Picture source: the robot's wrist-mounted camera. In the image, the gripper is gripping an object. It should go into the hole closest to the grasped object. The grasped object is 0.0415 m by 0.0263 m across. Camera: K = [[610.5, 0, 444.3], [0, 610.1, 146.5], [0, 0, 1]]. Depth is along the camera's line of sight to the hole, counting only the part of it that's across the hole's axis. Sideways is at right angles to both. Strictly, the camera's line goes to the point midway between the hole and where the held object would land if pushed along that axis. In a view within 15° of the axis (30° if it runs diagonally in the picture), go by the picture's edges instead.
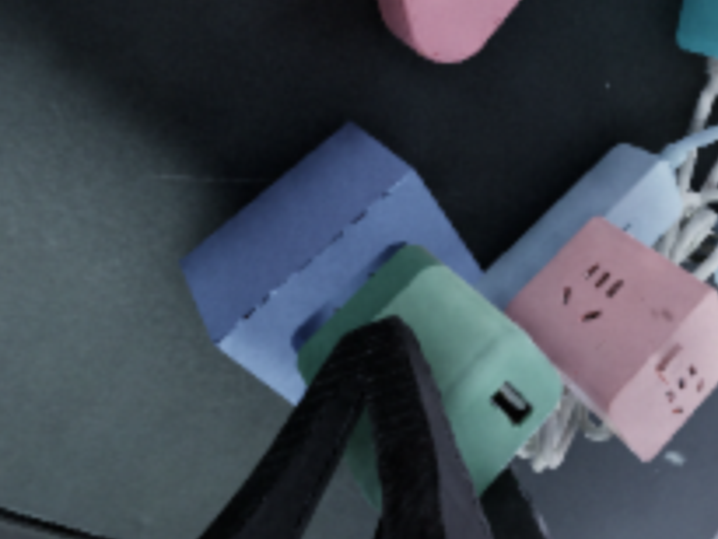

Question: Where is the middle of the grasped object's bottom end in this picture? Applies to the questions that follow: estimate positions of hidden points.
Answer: (356, 294)
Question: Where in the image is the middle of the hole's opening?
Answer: (368, 312)
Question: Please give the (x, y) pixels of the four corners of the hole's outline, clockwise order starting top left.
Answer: (282, 341), (401, 233), (443, 288), (337, 388)
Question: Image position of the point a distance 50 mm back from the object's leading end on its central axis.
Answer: (450, 408)
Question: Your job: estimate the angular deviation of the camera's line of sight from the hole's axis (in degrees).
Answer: 45 degrees
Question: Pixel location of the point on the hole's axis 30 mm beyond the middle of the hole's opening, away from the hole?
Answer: (417, 374)
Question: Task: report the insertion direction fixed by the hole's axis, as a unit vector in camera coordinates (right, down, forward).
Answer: [-0.54, -0.36, 0.76]
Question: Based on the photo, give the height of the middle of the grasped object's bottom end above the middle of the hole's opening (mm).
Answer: 14 mm
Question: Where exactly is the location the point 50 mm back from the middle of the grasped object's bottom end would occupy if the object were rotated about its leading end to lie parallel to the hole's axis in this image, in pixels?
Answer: (460, 424)
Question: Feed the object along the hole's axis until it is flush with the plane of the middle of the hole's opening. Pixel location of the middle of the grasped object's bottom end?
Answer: (335, 268)
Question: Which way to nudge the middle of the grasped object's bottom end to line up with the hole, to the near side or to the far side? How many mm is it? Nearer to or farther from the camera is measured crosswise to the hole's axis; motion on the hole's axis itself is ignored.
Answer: Far side, 23 mm
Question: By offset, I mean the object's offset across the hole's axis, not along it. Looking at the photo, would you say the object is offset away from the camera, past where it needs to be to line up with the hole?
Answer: No
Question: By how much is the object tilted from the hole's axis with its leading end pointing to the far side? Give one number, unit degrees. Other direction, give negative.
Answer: +7
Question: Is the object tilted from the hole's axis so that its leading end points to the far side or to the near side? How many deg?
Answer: Far side, 7 degrees
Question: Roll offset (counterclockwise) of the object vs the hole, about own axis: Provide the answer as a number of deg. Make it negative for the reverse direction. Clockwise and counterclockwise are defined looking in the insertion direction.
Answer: +3
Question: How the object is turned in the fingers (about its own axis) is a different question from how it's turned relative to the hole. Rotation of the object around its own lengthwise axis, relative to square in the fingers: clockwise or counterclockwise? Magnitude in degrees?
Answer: Counterclockwise, 1 degree
